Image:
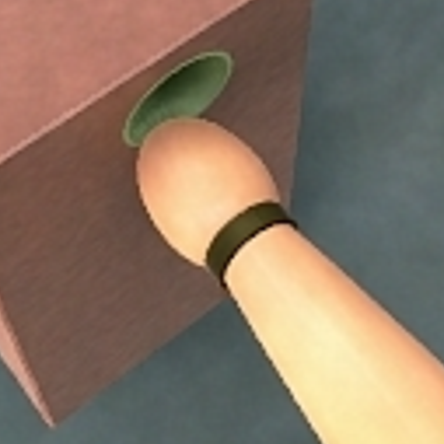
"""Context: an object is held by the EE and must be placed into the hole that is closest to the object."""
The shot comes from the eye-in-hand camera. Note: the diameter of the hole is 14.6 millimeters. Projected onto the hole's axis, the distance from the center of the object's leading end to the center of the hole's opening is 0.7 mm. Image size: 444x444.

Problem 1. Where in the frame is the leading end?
(159, 132)

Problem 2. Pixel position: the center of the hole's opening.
(179, 99)

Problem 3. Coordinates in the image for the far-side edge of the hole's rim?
(193, 117)

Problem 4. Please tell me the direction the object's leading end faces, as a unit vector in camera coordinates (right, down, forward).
[-0.60, -0.59, 0.54]

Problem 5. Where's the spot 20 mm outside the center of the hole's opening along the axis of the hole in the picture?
(284, 225)

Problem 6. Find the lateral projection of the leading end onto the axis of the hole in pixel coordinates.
(182, 103)

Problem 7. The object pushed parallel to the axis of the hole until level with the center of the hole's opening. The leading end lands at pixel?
(155, 128)

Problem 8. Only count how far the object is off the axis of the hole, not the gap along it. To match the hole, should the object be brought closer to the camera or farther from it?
Closer

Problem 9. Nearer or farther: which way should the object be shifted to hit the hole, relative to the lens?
Nearer

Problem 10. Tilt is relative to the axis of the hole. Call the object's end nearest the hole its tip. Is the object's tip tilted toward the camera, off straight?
No.
